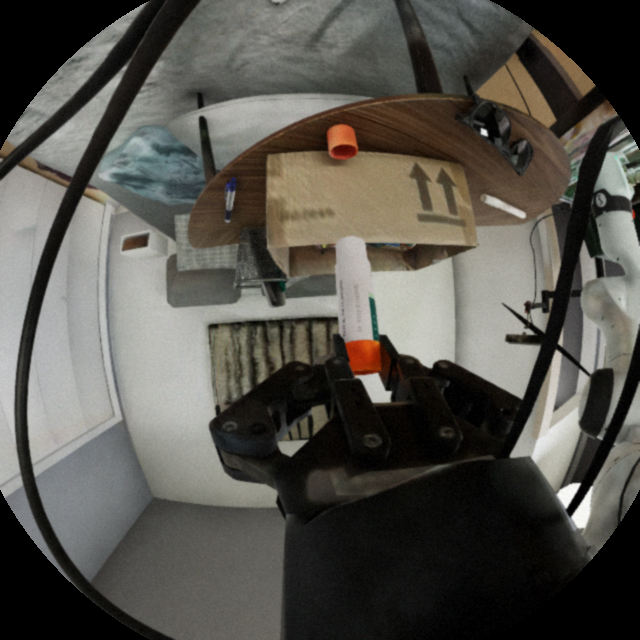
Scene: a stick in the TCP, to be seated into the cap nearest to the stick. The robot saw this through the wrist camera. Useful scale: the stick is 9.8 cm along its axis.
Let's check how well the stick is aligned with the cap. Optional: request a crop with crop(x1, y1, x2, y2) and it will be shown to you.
crop(90, 110, 410, 430)
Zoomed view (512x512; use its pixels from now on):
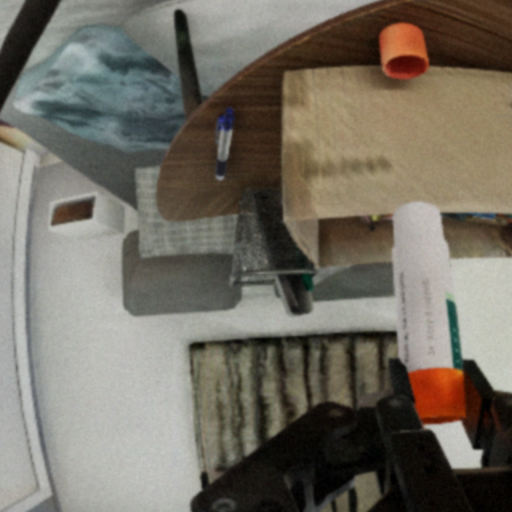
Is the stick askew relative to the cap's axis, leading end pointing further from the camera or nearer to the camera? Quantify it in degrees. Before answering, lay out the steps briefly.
If it were straight, the stick would be seen about 76° from end-on
It's seen about 54° from end-on
Its back end leans 76 - 54 = 22° nearer to the camera, so its leading end points further from the camera
Final answer: 22° further
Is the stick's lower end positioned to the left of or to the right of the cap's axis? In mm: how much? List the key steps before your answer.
Leading end at (416, 216), cap at (405, 67)
Gap along the axis ≈ 92.4 mm
Pushed straight in, it lands at (398, 63)
Its miss has a component of 6.7 px to the left
Scale that way ≈ 1.79 px/mm
Offset = 6.7 / 1.79 = 3.7 mm
Final answer: 3.7 mm left
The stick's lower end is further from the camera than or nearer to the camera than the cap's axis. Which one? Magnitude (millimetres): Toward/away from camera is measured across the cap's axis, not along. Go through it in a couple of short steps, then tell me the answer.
Leading end at (416, 216), cap at (405, 67)
Gap along the axis ≈ 92.4 mm
Pushed straight in, it lands at (398, 63)
Its miss has a component of 4.1 px nearer to the camera
Scale that way ≈ 0.97 px/mm
Offset = 4.1 / 0.97 = 4.2 mm
Final answer: 4.2 mm nearer
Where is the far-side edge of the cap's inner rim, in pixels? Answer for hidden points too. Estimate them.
(407, 78)
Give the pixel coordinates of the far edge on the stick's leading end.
(418, 229)
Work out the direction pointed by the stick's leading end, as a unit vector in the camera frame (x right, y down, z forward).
[-0.03, -0.94, 0.34]
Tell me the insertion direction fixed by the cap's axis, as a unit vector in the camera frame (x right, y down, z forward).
[-0.08, -1.00, -0.04]
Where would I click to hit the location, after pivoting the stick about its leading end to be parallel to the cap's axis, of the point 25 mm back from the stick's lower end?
(421, 266)
